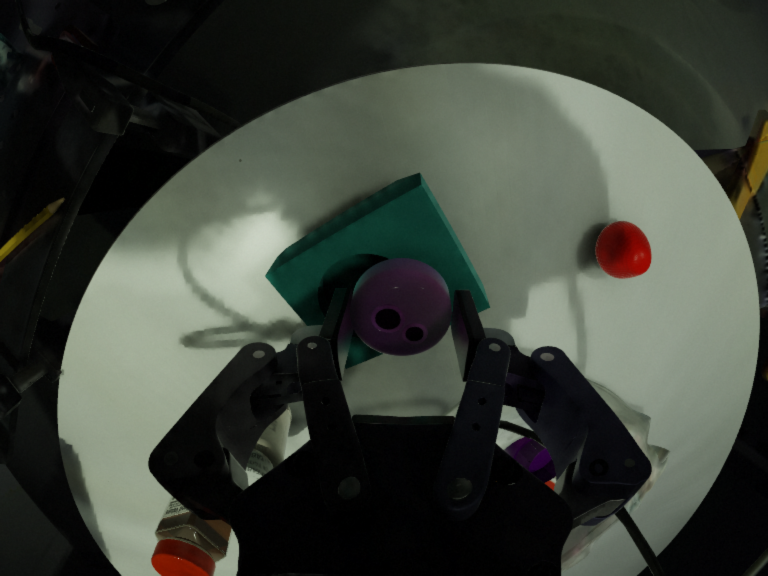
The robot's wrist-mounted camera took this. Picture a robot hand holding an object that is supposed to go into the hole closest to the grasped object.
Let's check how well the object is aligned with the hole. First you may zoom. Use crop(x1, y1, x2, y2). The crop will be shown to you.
crop(260, 130, 530, 400)
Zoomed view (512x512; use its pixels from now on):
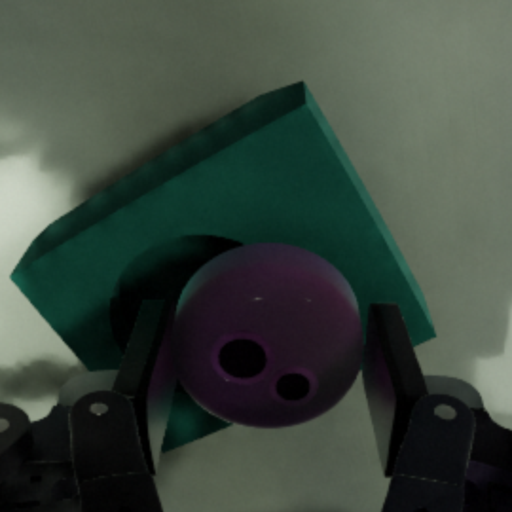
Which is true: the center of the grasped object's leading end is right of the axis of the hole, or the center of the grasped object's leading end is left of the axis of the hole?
right
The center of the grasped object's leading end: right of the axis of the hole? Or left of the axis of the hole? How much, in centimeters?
right, 1.6 cm
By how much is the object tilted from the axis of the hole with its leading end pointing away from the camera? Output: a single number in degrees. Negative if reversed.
+1
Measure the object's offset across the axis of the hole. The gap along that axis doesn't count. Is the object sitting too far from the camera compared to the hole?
No
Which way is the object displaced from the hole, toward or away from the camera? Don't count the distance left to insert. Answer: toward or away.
toward
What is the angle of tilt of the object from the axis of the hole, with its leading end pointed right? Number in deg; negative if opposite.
-1
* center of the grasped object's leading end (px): [266, 323]
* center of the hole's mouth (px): [202, 322]
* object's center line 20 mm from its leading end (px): [265, 373]
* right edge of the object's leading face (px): [358, 333]
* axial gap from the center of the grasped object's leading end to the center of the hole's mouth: 0.9 cm
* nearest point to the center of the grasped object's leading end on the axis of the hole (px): [199, 342]
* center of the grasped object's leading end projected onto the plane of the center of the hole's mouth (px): [267, 303]
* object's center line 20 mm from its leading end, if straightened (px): [264, 374]
